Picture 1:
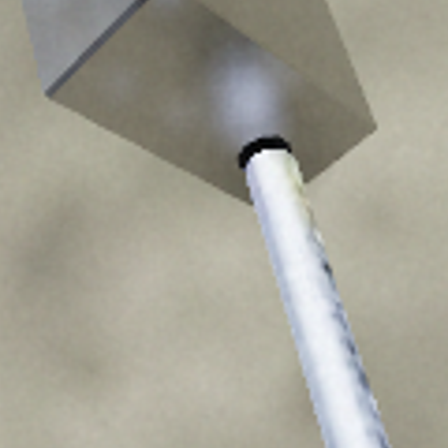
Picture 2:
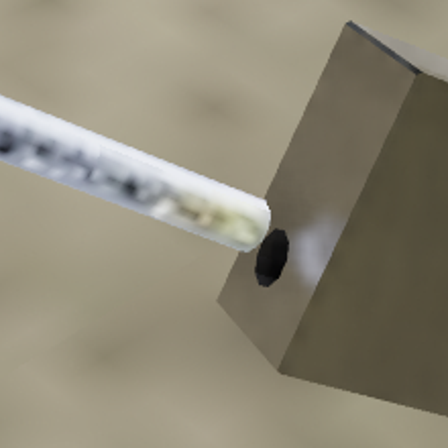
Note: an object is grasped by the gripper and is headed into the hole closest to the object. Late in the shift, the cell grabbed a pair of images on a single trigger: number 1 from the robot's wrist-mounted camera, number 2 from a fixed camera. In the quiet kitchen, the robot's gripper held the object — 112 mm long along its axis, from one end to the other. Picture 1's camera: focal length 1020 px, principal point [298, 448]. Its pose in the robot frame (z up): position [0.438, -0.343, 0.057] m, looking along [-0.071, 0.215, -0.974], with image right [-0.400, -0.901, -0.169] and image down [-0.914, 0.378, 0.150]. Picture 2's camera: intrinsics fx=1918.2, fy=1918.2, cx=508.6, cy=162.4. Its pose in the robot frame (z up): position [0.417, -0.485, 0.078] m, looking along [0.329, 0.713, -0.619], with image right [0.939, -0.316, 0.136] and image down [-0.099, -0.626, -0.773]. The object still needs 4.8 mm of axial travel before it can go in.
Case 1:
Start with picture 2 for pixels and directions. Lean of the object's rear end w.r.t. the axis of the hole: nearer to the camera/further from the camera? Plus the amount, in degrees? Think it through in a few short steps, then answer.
If it were straight, the object would be seen about 61° from end-on
It's seen about 59° from end-on
Its rear end leans 61 - 59 = 2° nearer to the camera, so its leading end points further from the camera
Final answer: nearer, 2 deg

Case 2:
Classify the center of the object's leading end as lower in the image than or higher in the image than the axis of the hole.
higher

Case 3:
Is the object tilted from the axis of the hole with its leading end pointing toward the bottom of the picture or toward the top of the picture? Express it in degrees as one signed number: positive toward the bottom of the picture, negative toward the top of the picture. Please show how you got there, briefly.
Leading end at [256, 227]
30 mm back along its center line: [22, 136]
If it were straight, that would be at [13, 152]
The difference has a component of 17.7 px toward the top of the picture
At about 9.69 px/mm, that's 17.7 / 9.69 = 1.8 mm
Its rear end leans asin(1.8 / 30) = 3° that way, so its leading end points toward the bottom of the picture
Final answer: 3

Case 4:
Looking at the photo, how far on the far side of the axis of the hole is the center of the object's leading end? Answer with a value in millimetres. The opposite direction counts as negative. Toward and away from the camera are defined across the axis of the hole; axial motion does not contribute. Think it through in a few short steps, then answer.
Picture 2: leading end at [256, 227], hole at [271, 257]
Picture 1: leading end at [269, 164], hole at [264, 156]
Let g be the gap along the axis, d the offset away from picture 2's camera, and s the offset downward in picture 2
s ≈ -2.8 mm
In picture 2 it looks 2.7 mm out along the axis: 0.87 g + 0.5 d = 2.7
In picture 1 it looks 0.2 mm across the axis (right is positive): -0.72 d + 0.69 s = 0.2
Solving: g = 4.8 mm, d = -3.0 mm
Final answer: -3.0
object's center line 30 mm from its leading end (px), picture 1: [335, 373]
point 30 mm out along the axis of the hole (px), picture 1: [334, 359]
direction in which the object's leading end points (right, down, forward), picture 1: [-0.24, -0.86, 0.45]
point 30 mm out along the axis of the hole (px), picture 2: [35, 187]
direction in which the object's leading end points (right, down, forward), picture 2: [0.73, 0.33, 0.60]
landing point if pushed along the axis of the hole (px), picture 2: [291, 238]
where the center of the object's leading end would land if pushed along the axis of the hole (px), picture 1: [258, 134]

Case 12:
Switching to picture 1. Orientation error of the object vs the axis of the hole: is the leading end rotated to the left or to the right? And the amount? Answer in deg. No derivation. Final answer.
right, 1 deg
